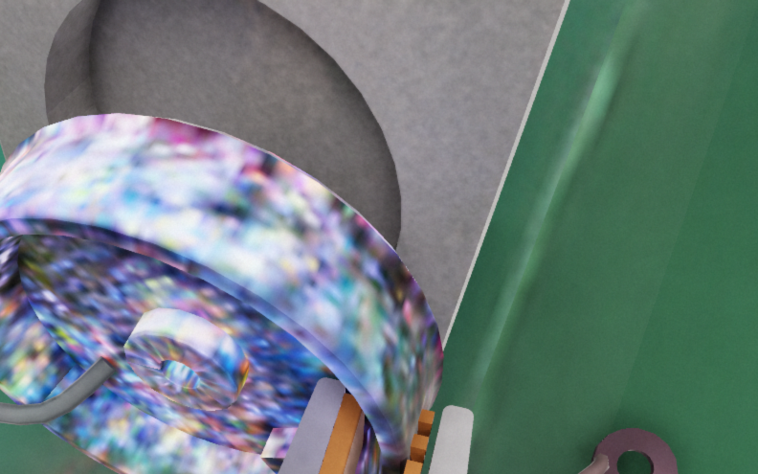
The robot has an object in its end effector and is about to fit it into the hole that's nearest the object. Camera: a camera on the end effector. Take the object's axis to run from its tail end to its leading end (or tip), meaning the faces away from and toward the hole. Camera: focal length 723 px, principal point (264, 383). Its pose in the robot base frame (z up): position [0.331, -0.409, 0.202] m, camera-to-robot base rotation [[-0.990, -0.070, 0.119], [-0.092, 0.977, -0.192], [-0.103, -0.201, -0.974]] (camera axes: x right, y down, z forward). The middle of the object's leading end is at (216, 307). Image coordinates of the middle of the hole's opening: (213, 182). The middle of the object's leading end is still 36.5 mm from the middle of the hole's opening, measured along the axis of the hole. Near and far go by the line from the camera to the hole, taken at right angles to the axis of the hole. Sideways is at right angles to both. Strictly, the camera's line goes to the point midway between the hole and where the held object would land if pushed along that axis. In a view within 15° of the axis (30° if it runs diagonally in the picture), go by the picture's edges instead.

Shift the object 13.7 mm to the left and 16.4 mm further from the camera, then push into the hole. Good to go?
Not yet. Swing the object's tail end 5° to the left, pivoting on its leading end. Then make that move, and guide it straight in.

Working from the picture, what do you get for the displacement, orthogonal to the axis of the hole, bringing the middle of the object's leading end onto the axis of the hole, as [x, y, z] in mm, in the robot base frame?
[19.4, -2.6, -8.6]

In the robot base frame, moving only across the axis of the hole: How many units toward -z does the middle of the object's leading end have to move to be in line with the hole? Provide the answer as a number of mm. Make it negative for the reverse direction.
+8.6

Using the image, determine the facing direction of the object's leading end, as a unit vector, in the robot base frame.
[-0.25, -0.90, -0.37]

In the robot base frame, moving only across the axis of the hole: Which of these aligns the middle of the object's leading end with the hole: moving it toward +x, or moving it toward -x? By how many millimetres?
19.4 mm +x

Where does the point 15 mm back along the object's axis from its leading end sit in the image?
(176, 379)

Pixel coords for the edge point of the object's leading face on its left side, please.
(13, 176)

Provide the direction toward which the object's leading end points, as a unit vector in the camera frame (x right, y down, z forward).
[0.36, -0.78, 0.50]

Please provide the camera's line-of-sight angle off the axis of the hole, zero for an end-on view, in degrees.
47

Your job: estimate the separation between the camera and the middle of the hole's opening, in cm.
15.4 cm

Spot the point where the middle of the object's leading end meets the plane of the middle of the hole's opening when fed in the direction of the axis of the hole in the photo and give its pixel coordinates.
(304, 177)

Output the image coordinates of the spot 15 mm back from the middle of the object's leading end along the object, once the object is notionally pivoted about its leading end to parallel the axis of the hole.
(170, 374)
